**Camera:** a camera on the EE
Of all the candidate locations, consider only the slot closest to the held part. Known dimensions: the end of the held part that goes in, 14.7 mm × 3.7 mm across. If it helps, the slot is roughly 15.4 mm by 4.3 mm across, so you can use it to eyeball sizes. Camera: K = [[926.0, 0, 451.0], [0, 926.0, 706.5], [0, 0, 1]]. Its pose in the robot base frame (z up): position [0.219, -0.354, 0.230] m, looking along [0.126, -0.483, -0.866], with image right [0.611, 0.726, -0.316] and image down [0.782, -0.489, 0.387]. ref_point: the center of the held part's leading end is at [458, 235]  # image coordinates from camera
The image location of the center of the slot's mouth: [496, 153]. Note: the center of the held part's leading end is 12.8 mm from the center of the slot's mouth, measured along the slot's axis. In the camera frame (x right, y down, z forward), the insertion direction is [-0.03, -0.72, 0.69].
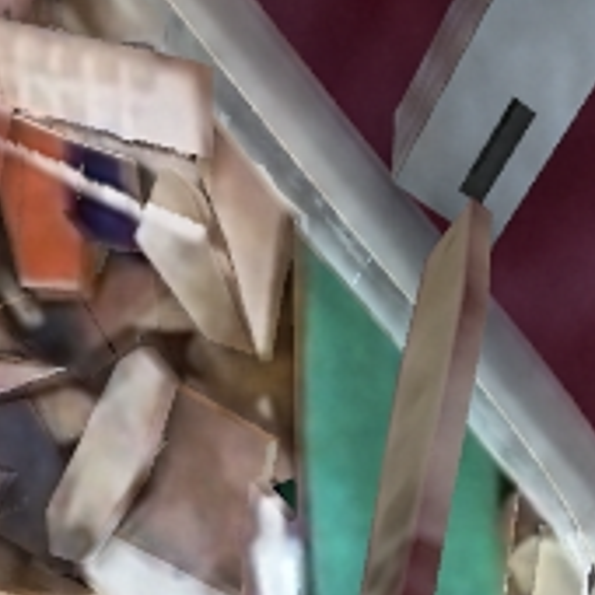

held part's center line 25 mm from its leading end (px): [439, 339]
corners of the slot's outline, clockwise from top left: [513, 96], [536, 113], [480, 205], [458, 190]
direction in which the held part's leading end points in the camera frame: [0.11, -0.84, 0.53]
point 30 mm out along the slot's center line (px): [510, 222]
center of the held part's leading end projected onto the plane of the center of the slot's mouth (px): [455, 205]
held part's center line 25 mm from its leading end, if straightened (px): [464, 304]

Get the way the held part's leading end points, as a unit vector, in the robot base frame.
[-0.53, 0.24, -0.82]

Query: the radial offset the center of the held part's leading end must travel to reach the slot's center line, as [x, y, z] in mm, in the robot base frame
[-1.0, 9.9, 0.6]

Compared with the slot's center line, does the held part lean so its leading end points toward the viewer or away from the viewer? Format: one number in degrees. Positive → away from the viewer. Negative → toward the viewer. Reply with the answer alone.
-10

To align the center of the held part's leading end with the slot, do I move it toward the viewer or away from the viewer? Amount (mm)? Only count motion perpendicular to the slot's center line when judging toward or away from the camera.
6 mm toward

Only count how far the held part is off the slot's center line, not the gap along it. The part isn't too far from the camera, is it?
Yes, it is.

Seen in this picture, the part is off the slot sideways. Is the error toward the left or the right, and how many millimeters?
Toward the left, 8 mm

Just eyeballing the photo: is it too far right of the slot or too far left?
It's too far left.

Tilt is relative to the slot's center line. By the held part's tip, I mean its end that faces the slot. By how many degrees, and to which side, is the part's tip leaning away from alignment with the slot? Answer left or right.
10 degrees, right

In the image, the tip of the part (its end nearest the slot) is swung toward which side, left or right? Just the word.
right

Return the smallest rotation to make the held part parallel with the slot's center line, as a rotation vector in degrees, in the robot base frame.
[-12, -3, 7]

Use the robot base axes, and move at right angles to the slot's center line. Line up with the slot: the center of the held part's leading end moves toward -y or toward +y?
+y

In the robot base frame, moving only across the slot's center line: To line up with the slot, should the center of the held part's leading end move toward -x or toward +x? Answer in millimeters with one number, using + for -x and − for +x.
1
